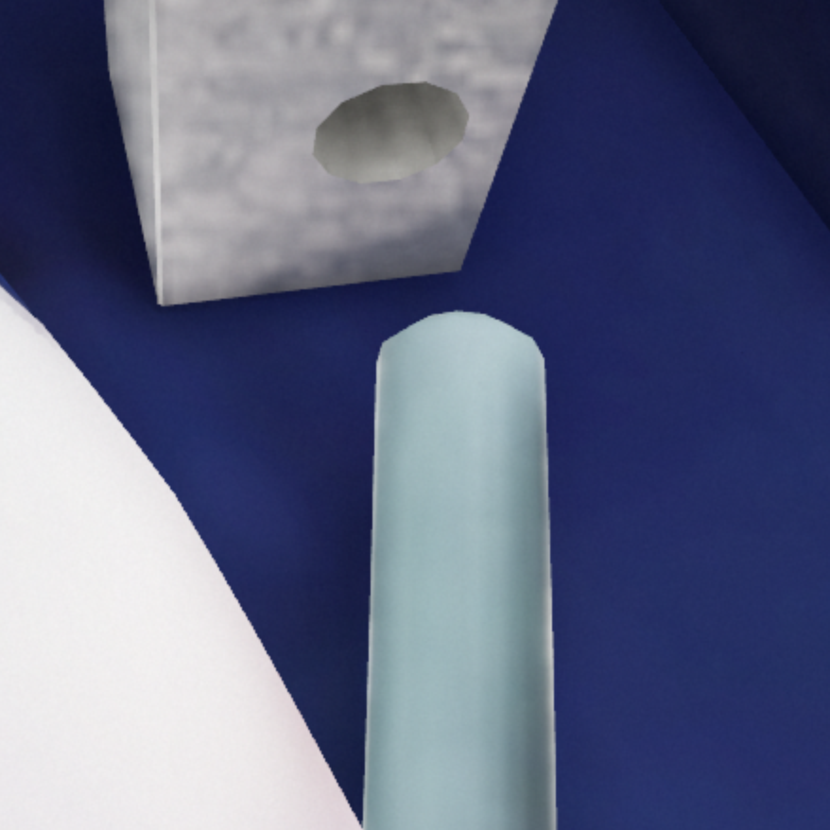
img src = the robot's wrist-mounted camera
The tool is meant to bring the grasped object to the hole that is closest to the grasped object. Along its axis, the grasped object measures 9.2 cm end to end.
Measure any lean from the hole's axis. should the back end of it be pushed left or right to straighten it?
right
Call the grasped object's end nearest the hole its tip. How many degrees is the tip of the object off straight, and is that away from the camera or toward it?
5°, away from the camera
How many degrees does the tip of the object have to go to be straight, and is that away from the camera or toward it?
5°, toward the camera
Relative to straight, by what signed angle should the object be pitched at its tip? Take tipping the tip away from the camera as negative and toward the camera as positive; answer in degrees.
+5°
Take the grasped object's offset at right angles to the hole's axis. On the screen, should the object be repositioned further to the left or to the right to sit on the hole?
It should be repositioned further to the left.
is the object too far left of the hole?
no
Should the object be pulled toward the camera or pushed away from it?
pushed
